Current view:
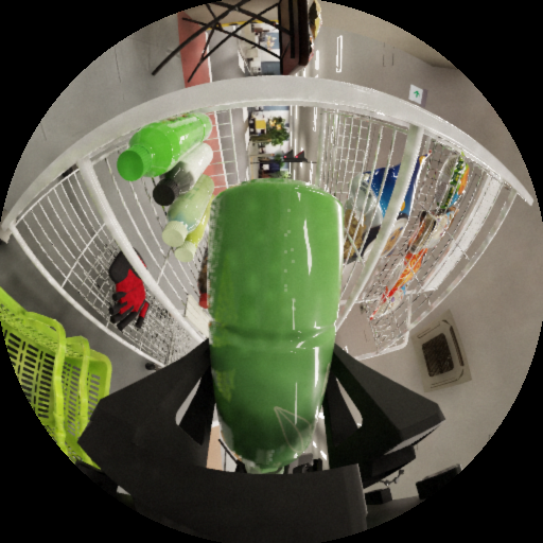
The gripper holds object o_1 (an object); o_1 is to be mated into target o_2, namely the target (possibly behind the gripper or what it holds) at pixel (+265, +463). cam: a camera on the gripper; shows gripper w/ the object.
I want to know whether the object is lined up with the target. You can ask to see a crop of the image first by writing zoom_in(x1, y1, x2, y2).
zoom_in(200, 370, 340, 510)
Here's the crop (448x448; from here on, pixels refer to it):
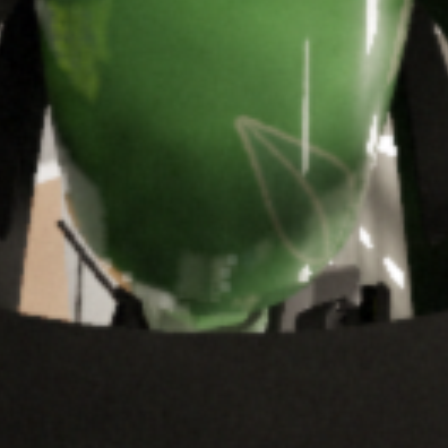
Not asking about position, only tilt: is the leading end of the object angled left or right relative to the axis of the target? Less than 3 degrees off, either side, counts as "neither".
Left
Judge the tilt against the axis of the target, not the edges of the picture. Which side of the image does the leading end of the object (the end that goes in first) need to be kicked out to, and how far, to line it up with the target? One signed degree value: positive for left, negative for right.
-4°
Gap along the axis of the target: 6 mm
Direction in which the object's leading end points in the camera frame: [-0.04, 1.00, 0.07]
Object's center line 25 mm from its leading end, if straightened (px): (201, 225)
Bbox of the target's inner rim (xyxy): [151, 263, 266, 340]
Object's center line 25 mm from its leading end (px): (210, 238)
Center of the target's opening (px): (208, 299)
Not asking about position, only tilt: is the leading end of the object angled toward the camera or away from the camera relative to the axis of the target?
Away
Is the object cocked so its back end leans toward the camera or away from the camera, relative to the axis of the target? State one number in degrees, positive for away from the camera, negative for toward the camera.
-10
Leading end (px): (208, 287)
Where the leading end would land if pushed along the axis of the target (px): (209, 299)
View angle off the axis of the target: 37 degrees
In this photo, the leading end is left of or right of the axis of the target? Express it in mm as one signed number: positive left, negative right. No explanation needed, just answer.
0
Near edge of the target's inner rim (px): (213, 340)
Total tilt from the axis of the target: 11 degrees
